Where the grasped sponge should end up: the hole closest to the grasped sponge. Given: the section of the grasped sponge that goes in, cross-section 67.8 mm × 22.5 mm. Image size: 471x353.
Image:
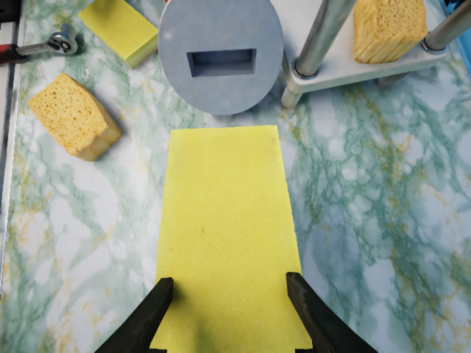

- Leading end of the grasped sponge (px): (225,135)
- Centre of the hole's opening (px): (222,63)
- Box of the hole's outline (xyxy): [186, 48, 256, 77]
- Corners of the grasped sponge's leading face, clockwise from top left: (170,128), (277,124), (270,142), (180,145)
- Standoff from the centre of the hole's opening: 109.1 mm
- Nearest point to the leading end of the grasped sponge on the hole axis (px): (226,136)
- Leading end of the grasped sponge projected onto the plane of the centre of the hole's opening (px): (222,63)
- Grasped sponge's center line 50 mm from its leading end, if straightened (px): (228,201)

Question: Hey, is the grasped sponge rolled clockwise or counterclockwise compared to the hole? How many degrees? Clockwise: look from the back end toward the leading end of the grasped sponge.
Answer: Clockwise, 1 degree

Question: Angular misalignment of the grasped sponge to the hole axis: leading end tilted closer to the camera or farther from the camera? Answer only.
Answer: Closer
